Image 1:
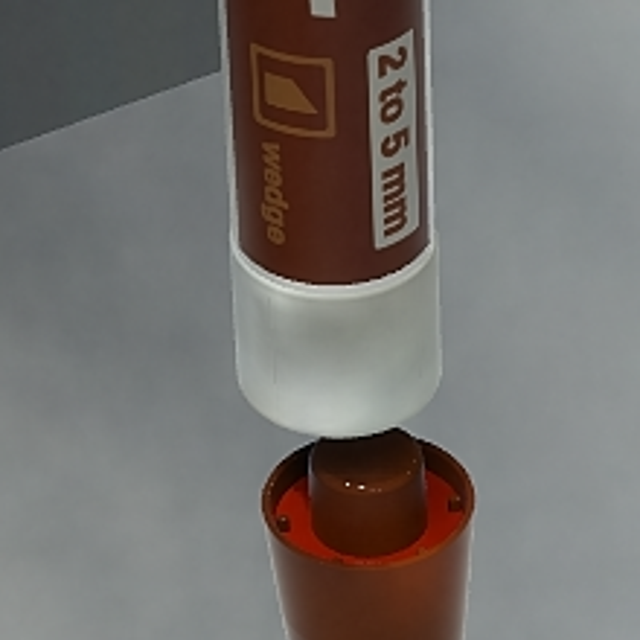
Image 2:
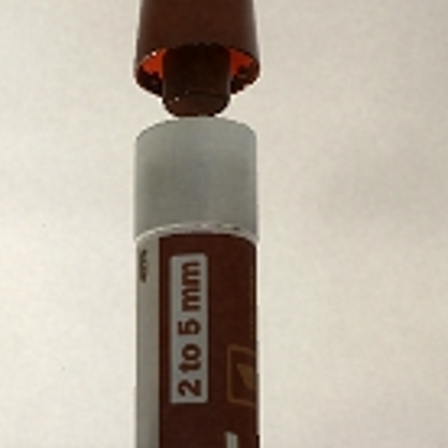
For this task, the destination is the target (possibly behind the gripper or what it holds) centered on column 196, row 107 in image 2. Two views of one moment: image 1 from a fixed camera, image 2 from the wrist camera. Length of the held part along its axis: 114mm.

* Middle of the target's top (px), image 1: (365, 452)
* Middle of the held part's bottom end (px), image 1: (339, 374)
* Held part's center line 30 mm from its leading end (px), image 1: (328, 99)
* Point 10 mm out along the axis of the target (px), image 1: (360, 364)
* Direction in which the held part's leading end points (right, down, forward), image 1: [-0.08, 0.70, 0.71]
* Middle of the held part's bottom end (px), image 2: (195, 140)
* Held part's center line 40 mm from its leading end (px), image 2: (196, 408)
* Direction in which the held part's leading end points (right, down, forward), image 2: [0.02, -0.99, 0.17]
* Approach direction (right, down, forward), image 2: [0.03, -0.98, 0.18]
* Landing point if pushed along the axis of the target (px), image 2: (195, 97)
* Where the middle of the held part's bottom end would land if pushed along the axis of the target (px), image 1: (343, 433)
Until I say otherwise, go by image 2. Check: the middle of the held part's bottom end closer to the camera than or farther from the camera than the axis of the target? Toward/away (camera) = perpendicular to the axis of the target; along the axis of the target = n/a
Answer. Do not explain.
Closer
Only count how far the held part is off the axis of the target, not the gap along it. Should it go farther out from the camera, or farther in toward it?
Farther out from the camera, 3.3 mm.
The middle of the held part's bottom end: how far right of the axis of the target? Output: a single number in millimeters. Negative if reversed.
-0.1
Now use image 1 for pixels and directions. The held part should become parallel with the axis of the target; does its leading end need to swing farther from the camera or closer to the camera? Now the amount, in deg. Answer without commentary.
Closer, 1 deg
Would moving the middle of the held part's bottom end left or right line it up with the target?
Right
